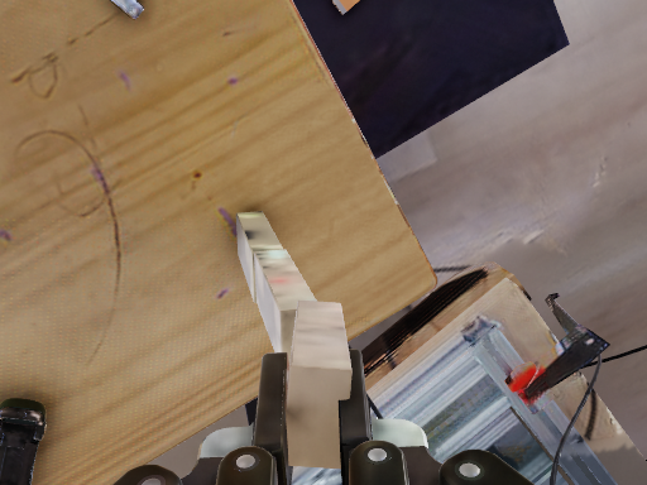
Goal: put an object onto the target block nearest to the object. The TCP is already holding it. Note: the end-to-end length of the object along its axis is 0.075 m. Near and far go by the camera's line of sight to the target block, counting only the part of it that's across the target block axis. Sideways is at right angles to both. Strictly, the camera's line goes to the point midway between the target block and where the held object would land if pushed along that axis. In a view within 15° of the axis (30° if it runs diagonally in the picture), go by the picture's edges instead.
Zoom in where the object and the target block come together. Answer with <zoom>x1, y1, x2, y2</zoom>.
<zoom>100, 115, 470, 485</zoom>
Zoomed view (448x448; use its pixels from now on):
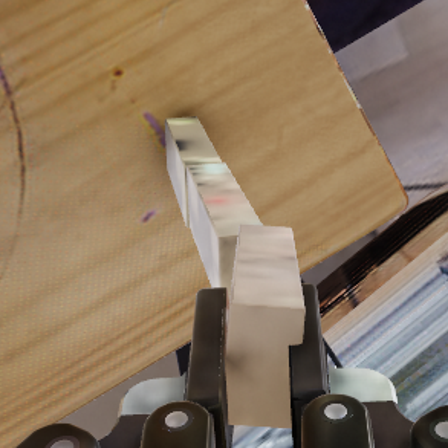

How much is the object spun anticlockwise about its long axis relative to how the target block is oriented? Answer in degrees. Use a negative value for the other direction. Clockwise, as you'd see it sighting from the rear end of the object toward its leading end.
-7

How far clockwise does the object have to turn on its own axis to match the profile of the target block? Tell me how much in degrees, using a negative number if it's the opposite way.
-7

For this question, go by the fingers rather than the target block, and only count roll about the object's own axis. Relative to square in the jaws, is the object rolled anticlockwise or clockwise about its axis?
Clockwise

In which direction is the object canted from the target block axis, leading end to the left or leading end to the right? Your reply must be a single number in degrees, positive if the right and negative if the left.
6

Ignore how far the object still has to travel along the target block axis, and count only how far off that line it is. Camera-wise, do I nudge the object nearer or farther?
farther

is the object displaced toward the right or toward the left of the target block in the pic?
toward the right

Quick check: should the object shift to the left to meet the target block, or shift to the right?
It should shift to the left.

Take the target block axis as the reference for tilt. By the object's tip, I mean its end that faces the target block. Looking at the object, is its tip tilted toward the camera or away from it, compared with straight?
away

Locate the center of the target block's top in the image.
(243, 273)

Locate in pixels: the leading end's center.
(262, 268)

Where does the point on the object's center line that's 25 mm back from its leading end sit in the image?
(263, 292)

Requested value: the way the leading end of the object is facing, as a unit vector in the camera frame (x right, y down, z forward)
[-0.02, -0.12, 0.99]

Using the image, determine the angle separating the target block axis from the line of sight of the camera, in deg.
27 deg

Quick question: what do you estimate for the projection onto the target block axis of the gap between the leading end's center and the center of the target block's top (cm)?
1.03 cm

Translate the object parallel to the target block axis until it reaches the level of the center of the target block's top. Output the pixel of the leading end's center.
(255, 254)

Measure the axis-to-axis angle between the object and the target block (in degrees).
15 deg

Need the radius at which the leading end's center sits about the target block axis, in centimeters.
0.69 cm
